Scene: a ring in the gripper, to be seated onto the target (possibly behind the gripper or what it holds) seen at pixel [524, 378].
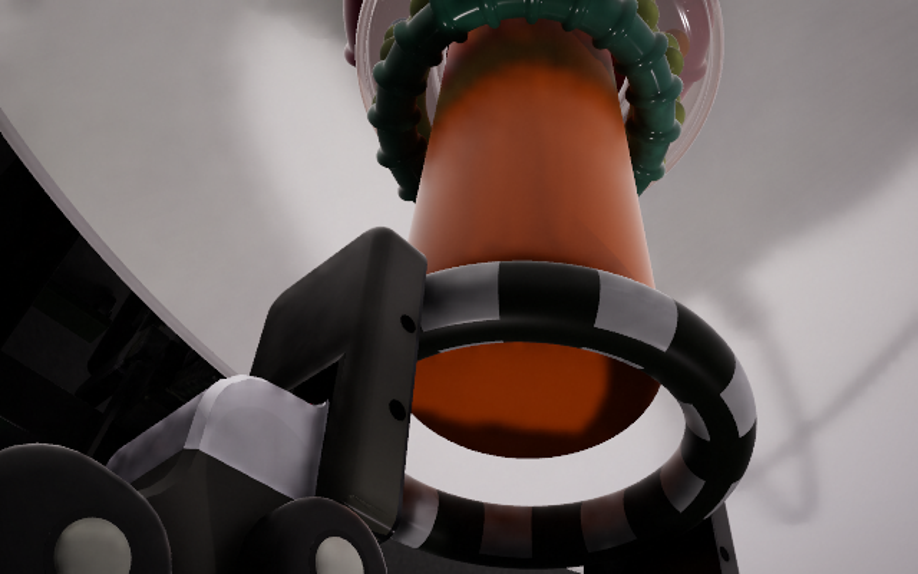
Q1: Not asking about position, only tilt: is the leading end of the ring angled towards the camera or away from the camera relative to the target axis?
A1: Towards
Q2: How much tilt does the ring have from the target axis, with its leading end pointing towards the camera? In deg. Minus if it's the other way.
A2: +4
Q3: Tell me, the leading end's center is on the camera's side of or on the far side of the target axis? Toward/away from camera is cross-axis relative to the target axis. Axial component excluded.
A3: Far side
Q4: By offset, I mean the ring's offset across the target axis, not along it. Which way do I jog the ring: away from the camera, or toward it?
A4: toward
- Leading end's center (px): (522, 408)
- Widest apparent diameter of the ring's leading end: 424 px
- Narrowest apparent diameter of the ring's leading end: 266 px
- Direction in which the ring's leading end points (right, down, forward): [0.06, -0.69, 0.72]
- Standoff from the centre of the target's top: 0.0052 m
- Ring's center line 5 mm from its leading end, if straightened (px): (522, 436)
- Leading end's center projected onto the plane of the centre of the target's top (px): (523, 381)
